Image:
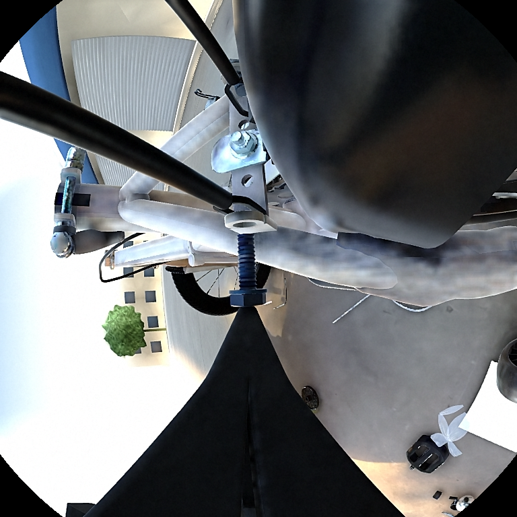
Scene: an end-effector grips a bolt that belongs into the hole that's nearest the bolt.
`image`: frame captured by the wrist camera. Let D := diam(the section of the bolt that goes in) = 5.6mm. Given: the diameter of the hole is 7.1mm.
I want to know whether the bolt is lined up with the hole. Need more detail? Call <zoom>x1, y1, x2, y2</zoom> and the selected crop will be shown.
<zoom>180, 180, 320, 320</zoom>
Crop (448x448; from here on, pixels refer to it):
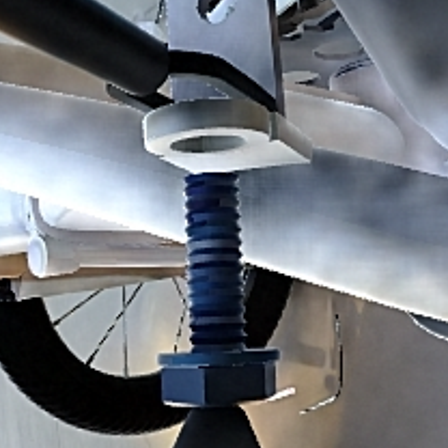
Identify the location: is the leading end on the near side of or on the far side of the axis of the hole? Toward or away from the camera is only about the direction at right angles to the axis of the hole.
far side
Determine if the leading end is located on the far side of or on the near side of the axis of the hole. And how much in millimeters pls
far side, 3 mm
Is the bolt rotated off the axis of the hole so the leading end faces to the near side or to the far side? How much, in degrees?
far side, 1.5°
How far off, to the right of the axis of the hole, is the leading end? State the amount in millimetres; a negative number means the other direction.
0
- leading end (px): (211, 178)
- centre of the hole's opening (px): (208, 144)
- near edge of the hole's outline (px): (207, 134)
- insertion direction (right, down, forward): [-0.06, -0.99, 0.09]
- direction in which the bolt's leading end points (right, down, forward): [-0.05, -0.99, 0.12]
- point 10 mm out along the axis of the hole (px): (213, 248)
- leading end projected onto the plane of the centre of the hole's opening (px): (209, 151)
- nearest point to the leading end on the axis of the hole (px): (209, 172)
